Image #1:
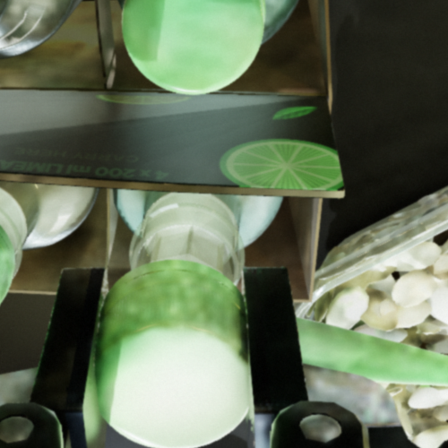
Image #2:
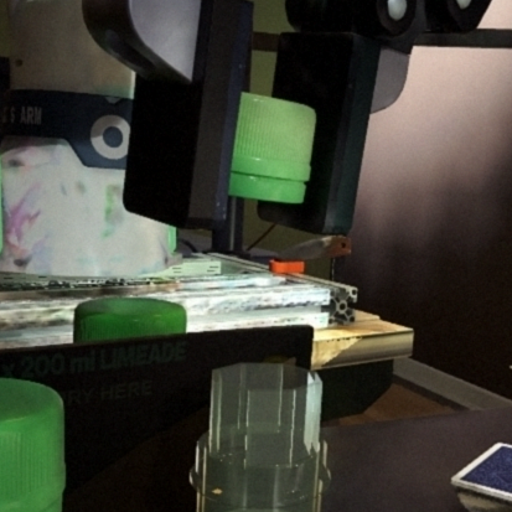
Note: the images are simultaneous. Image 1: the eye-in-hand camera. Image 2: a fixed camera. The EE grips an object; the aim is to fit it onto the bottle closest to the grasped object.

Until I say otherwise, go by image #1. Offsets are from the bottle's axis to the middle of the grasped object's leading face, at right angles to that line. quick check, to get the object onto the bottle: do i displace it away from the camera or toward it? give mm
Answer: away from the camera, 13 mm
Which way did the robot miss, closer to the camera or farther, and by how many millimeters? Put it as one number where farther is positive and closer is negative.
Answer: -13 mm
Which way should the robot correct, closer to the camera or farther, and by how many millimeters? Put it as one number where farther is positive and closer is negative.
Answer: +13 mm
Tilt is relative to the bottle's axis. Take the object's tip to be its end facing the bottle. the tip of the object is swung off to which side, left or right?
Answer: left
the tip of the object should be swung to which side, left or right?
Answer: right
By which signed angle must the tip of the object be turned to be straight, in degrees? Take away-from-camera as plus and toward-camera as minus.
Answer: +3.5°
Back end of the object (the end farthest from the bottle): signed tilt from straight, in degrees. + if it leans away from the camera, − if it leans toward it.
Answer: 3.5°
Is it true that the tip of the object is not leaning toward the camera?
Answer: No
